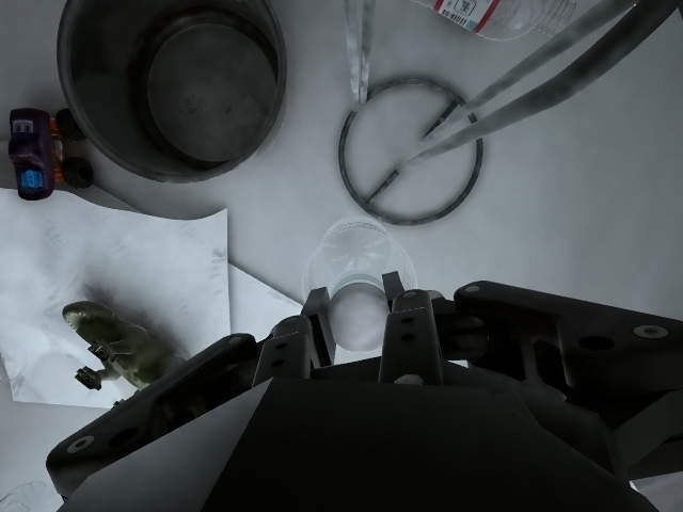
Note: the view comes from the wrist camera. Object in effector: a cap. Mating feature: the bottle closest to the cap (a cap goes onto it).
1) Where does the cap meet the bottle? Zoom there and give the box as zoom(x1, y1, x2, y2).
zoom(310, 230, 420, 340)
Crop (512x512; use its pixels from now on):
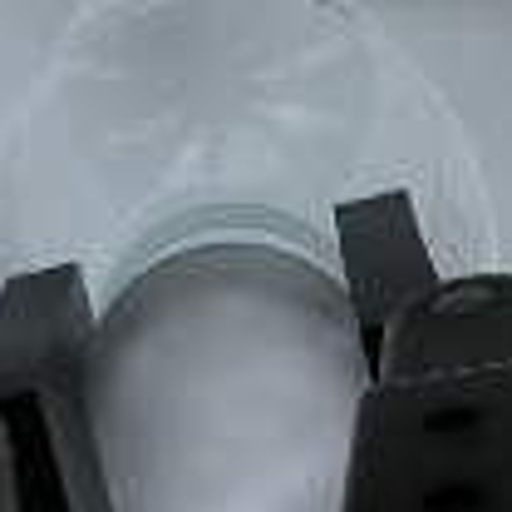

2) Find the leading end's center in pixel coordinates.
(233, 384)

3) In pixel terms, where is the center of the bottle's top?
(233, 347)

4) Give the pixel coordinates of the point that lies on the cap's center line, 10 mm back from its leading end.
(235, 432)

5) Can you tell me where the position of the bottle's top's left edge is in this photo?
(89, 357)

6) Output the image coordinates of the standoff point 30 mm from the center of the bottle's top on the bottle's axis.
(242, 455)

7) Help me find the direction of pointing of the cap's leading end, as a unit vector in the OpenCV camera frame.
[0.03, -0.27, 0.96]

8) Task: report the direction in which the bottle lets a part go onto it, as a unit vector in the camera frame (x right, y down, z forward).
[0.02, -0.16, 0.99]

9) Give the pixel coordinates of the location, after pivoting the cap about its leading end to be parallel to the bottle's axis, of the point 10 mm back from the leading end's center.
(236, 420)

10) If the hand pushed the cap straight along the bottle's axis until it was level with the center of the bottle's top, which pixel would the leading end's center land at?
(231, 350)

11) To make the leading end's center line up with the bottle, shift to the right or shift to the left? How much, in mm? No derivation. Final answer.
0 mm

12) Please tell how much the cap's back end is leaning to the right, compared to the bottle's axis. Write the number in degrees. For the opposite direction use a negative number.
-1

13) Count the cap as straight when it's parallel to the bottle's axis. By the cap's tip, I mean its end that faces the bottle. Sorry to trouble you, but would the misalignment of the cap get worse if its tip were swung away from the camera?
No
